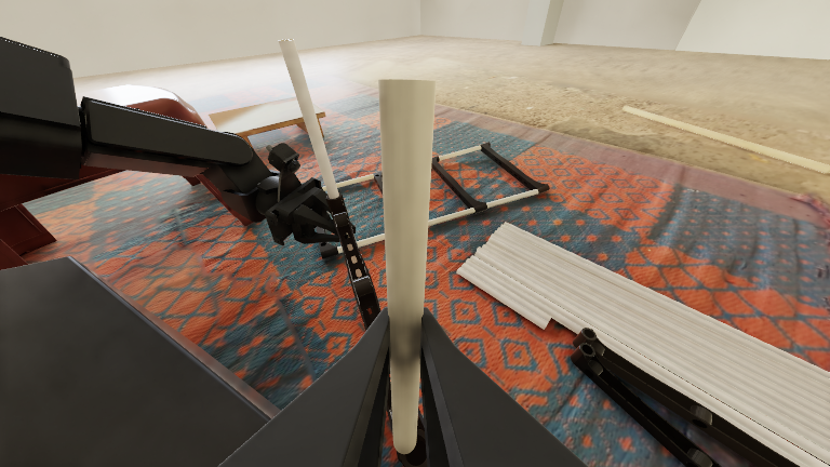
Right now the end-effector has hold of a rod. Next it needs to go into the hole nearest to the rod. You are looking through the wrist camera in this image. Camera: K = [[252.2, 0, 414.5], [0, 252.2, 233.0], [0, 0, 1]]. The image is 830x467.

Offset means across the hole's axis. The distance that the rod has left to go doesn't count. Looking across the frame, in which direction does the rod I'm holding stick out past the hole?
To the left.

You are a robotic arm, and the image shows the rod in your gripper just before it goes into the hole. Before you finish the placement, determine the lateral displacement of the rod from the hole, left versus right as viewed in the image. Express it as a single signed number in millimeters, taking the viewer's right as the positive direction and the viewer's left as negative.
-6.3 mm

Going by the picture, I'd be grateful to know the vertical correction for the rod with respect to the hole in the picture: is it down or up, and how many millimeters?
Down, 4.1 mm

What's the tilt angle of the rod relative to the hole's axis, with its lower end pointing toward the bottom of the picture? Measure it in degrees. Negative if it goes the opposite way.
13

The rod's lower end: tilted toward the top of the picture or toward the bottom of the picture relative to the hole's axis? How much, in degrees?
13° down

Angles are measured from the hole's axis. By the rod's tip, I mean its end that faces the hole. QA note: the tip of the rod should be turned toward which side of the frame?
Right

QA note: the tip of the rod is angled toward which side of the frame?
Left
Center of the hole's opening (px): (416, 449)
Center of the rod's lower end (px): (404, 439)
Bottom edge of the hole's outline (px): (416, 466)
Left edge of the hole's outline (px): (404, 449)
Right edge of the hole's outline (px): (428, 449)
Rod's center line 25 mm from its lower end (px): (405, 417)
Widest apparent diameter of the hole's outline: 31 px
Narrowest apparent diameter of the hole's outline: 24 px
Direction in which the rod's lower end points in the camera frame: [-0.02, 0.87, 0.49]
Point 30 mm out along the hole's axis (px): (413, 439)
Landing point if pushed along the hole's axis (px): (405, 440)
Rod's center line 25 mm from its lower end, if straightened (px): (401, 430)
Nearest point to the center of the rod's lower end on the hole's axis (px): (415, 448)
